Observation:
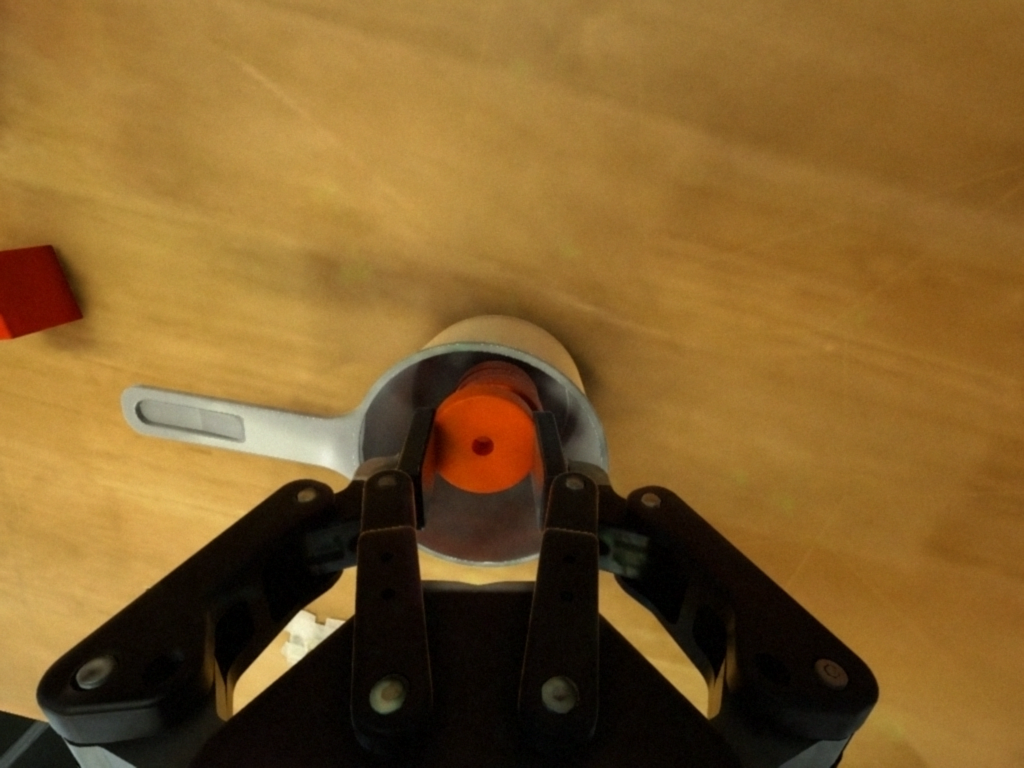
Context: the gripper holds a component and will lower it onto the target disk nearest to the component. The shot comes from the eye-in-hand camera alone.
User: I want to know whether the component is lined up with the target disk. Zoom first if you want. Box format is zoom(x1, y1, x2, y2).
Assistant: zoom(400, 280, 600, 480)
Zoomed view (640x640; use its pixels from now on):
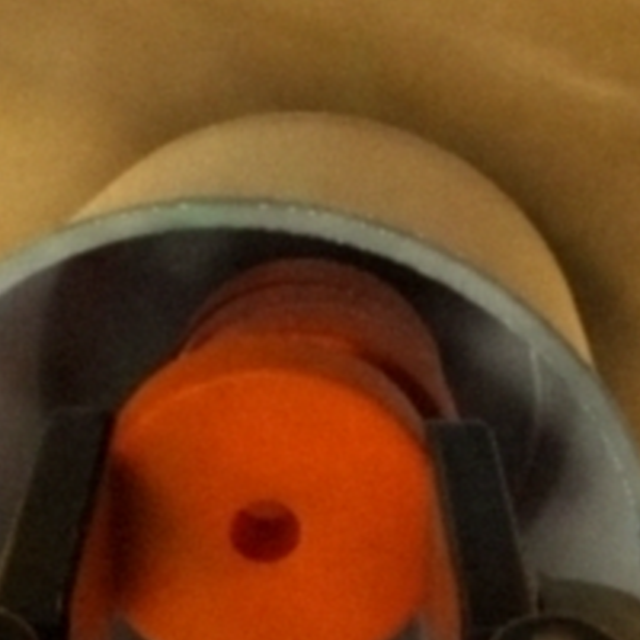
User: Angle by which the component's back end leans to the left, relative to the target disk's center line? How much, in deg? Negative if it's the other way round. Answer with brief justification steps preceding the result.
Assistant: Leading end at [270, 489]
10 mm back along its center line: [268, 534]
If it were straight, that would be at [257, 534]
The difference has a component of 10.8 px to the right
At about 9.69 px/mm, that's 10.8 / 9.69 = 1.1 mm
Its back end leans asin(1.1 / 10) = 6° that way, so its leading end points to the left
Answer: -6
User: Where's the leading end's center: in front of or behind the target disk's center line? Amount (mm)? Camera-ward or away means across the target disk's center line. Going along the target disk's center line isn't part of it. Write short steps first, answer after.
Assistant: Leading end at [270, 489], target disk at [304, 476]
Gap along the axis ≈ 15.0 mm
Pushed straight on, it lands at [287, 429]
Its miss has a component of 41.2 px toward the viewer
Scale that way ≈ 7.5 px/mm
Offset = 41.2 / 7.5 = 5.5 mm
Answer: In front, 5.5 mm
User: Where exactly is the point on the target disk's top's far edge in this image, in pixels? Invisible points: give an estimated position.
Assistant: [269, 604]
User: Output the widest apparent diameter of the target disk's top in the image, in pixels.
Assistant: 310 px
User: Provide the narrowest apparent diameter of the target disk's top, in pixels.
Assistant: 273 px
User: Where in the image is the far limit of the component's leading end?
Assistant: [234, 630]
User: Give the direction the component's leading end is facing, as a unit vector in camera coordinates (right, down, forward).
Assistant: [-0.03, -0.37, 0.93]
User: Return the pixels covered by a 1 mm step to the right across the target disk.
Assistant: 8.4
